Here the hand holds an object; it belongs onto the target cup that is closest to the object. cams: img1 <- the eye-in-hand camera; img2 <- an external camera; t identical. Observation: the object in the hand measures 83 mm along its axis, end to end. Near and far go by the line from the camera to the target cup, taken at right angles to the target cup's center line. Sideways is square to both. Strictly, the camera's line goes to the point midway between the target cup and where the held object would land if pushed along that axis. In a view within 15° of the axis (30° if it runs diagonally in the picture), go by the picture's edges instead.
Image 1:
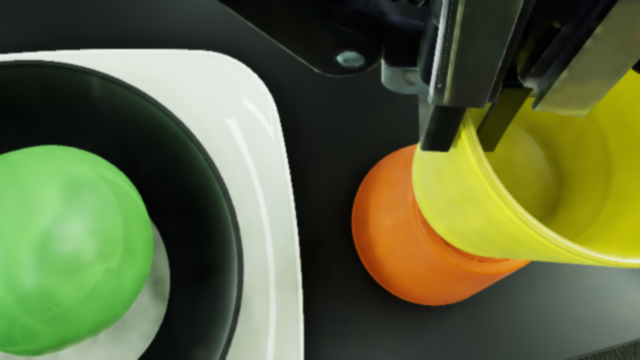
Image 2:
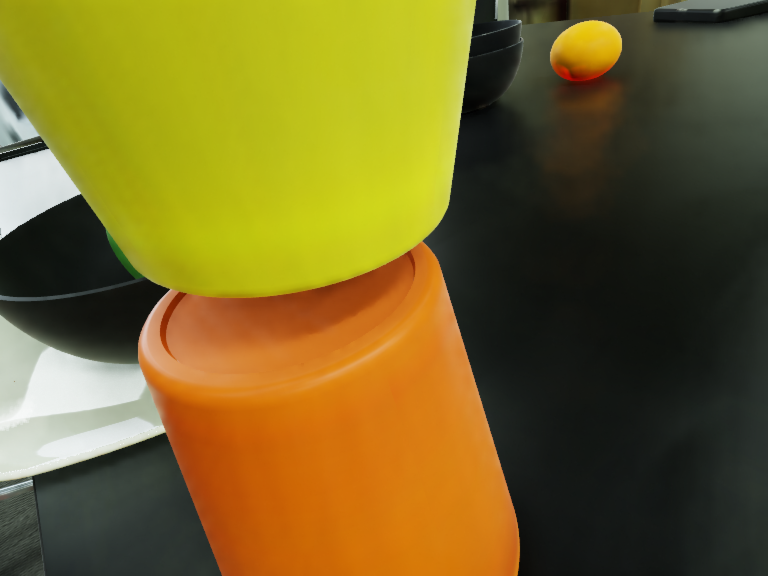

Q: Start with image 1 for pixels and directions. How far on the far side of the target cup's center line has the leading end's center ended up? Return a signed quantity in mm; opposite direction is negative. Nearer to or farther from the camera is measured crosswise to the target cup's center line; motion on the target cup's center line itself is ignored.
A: -1
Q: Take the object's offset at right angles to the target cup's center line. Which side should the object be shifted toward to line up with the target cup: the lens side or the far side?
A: the far side
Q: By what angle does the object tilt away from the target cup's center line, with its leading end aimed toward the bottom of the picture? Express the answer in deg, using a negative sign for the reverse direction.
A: 1
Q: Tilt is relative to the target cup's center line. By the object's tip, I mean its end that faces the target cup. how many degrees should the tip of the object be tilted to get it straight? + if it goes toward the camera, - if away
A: -5°
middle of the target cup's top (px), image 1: (487,199)
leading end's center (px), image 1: (486,179)
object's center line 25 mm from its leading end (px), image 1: (516,161)
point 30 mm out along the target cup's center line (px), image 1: (517,185)
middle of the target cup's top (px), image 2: (289,283)
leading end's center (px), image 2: (294,212)
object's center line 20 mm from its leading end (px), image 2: (267,94)
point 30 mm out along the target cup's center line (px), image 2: (231,113)
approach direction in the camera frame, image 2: [0.17, 0.83, 0.53]
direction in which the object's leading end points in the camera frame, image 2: [0.10, 0.82, 0.56]
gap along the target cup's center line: 11 mm
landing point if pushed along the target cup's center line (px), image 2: (310,265)
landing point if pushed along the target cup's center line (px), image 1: (477,184)
